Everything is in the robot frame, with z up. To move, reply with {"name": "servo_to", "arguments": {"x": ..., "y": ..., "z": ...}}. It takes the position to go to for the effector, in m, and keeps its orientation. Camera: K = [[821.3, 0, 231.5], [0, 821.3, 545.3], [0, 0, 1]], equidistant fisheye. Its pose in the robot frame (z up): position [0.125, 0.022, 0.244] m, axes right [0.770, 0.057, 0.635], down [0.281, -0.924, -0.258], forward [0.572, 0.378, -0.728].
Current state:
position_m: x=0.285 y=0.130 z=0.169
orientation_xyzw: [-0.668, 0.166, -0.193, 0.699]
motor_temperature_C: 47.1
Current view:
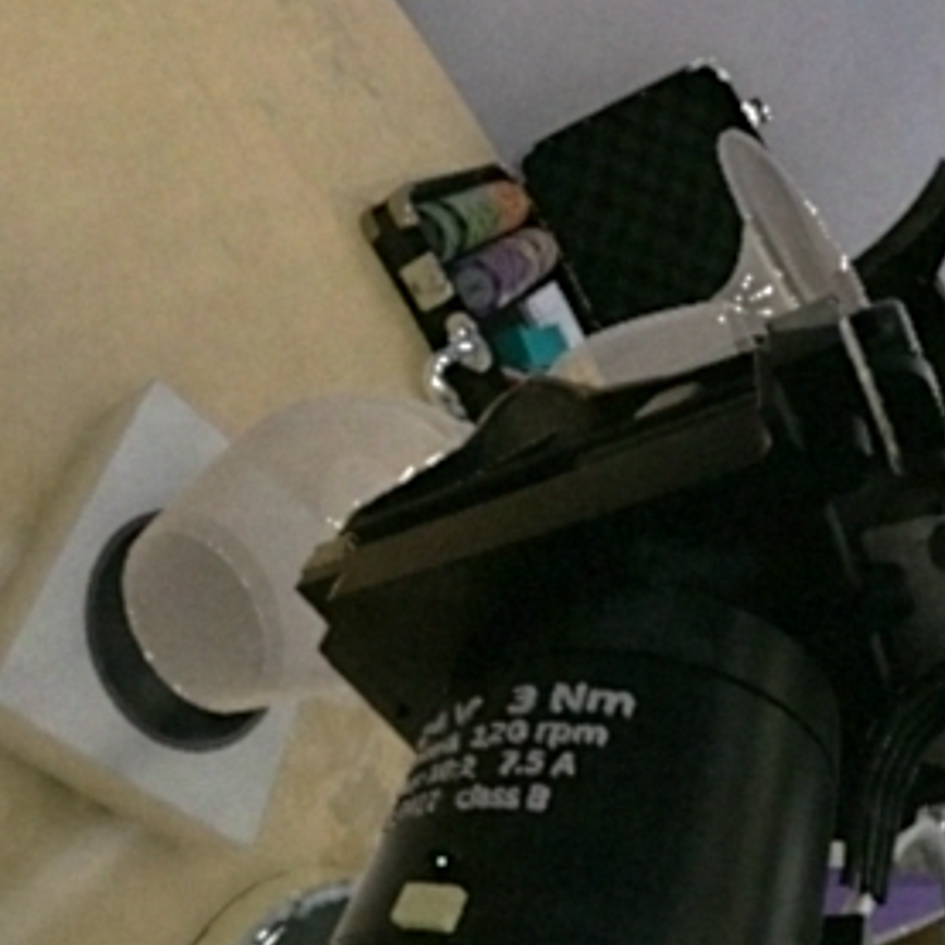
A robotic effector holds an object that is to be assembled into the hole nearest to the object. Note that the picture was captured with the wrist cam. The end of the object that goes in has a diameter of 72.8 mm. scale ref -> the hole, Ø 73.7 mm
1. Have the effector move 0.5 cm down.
{"name": "servo_to", "arguments": {"x": 0.285, "y": 0.130, "z": 0.164}}
